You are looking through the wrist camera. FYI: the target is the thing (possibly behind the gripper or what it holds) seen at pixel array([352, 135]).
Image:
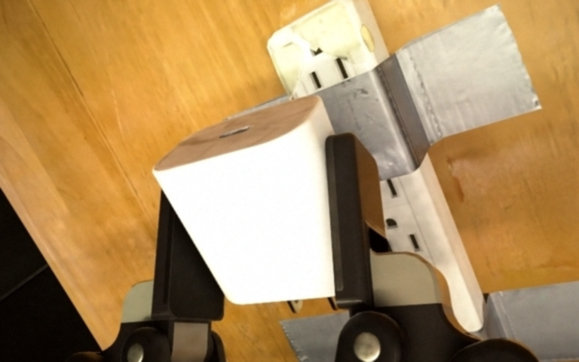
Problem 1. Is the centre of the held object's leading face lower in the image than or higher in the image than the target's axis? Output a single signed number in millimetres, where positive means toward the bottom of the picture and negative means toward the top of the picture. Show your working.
Leading end at (284, 176), target at (352, 135)
Gap along the axis ≈ 72.6 mm
Pushed straight on, it lands at (354, 114)
Its miss has a component of 21.9 px toward the top of the picture
Scale that way ≈ 2.23 px/mm
Offset = 21.9 / 2.23 = 9.8 mm
=> -9.8
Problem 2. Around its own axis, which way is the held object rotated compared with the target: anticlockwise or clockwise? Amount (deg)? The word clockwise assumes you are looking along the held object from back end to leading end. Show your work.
Across its leading end, its midline runs from (254, 110) to (310, 234)
Matched to the target, that would run from (247, 113) to (317, 233)
So it's rolled about 6° clockwise
=> Clockwise, 6 deg
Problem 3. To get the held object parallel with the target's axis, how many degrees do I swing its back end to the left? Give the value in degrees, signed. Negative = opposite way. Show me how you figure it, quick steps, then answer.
Leading end at (284, 176)
20 mm back along its center line: (261, 217)
If it were straight, that would be at (251, 207)
The difference has a component of 9.5 px to the right
At about 3.68 px/mm, that's 9.5 / 3.68 = 2.6 mm
Its back end leans asin(2.6 / 20) = 7° that way, so its leading end points to the left
=> 7
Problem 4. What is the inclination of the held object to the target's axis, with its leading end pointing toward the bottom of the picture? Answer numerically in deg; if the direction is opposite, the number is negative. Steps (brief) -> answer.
Leading end at (284, 176)
20 mm back along its center line: (261, 217)
If it were straight, that would be at (251, 207)
The difference has a component of 9.0 px toward the bottom of the picture
At about 3.57 px/mm, that's 9.0 / 3.57 = 2.5 mm
Its back end leans asin(2.5 / 20) = 7° that way, so its leading end points toward the top of the picture
=> -7
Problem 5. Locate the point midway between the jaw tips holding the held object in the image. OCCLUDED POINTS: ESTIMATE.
(266, 163)
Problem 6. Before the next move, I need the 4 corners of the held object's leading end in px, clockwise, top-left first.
(203, 126), (313, 92), (364, 226), (262, 242)
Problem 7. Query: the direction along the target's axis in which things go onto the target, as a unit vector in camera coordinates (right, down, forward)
[0.40, -0.38, 0.83]
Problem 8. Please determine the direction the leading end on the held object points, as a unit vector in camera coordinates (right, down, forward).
[0.28, -0.51, 0.82]
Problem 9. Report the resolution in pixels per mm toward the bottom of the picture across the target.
2.2
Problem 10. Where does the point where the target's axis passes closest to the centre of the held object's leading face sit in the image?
(284, 207)
